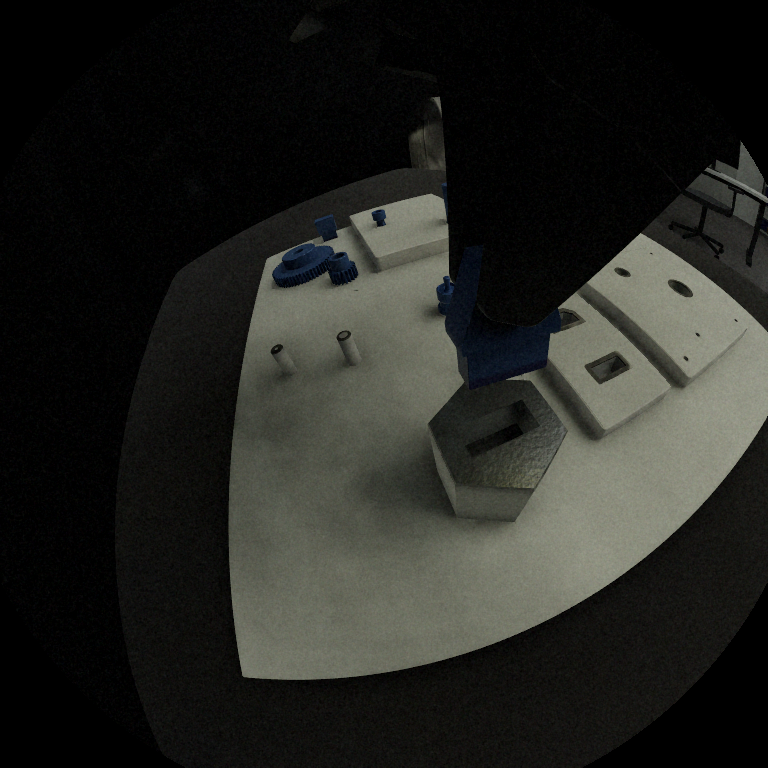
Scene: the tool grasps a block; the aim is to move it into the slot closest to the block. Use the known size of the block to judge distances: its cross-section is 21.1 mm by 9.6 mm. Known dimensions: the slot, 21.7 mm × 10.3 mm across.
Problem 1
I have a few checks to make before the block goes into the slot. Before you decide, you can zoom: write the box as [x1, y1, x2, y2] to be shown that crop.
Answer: [400, 260, 630, 490]
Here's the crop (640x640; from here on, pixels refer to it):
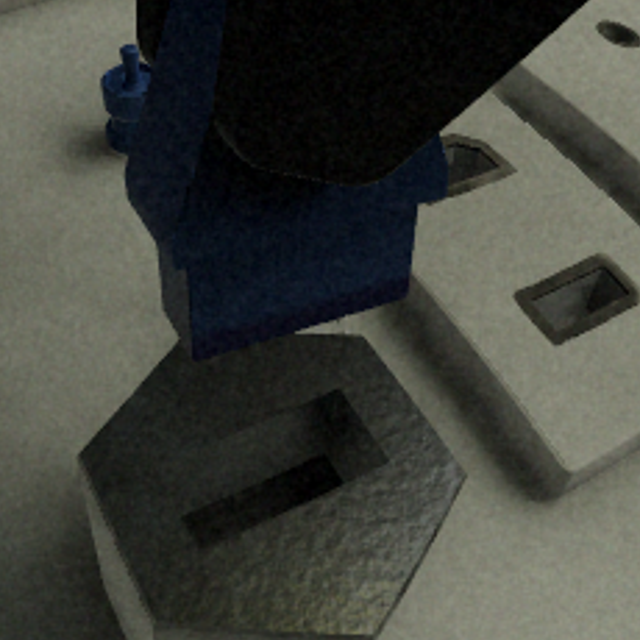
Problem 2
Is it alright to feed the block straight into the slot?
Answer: No. Swing the block's back end 3° right and 8° toward the camera, pivoting on its leading end. Turn it 5° counterclockwise, as seen from its back end. Move the block 0.5 mm right. Then push it straight in.
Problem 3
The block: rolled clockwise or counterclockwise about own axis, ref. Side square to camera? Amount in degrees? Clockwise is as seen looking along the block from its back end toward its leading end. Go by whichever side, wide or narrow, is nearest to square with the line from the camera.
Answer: counterclockwise, 27°
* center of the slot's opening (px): x=274, y=465
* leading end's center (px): x=287, y=302
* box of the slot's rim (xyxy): [155, 388, 390, 550]
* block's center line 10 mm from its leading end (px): x=288, y=190
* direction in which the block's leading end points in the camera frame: [0.23, 0.75, 0.62]
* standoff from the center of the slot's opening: 23.8 mm
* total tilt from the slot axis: 9°
